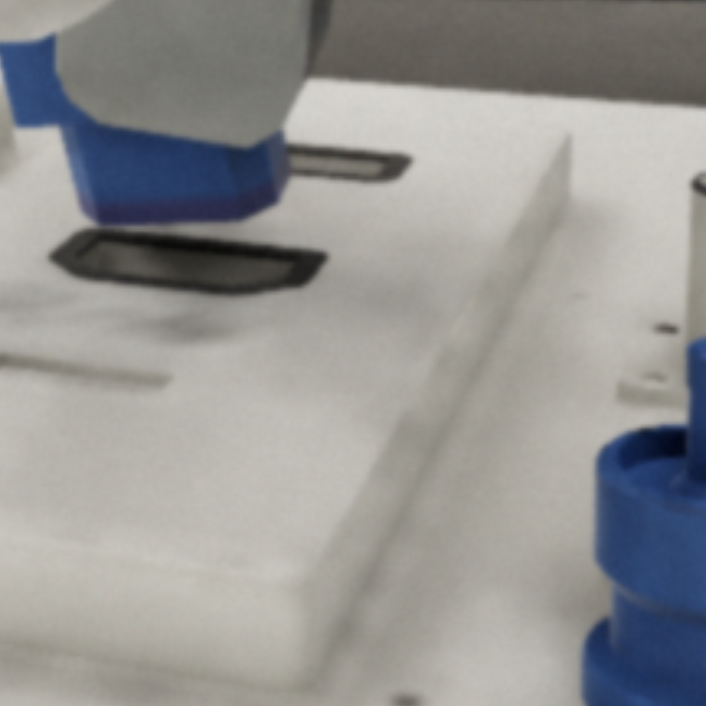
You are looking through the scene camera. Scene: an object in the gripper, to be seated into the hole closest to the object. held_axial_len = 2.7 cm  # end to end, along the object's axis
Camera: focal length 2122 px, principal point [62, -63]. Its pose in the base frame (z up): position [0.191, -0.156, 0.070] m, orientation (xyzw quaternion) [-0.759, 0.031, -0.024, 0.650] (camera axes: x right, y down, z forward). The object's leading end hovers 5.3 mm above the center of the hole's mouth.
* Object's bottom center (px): [182, 200]
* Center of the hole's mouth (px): [183, 261]
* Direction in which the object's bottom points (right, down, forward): [0.23, 0.91, 0.34]
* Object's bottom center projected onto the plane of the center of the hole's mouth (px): [182, 260]
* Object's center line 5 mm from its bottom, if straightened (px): [182, 143]
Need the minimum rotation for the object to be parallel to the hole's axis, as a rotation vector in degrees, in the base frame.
[-10, 14, 0]
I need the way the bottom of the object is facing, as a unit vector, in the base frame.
[0.24, 0.18, -0.95]
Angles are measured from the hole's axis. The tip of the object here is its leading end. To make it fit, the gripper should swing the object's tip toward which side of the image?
Left
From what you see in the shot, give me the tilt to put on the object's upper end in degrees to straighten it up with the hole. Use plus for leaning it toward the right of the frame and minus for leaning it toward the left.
12.1°
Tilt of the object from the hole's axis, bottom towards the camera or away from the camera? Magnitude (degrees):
Away, 12.4°
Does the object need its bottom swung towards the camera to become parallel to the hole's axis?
Yes
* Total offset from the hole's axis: 0.1 cm
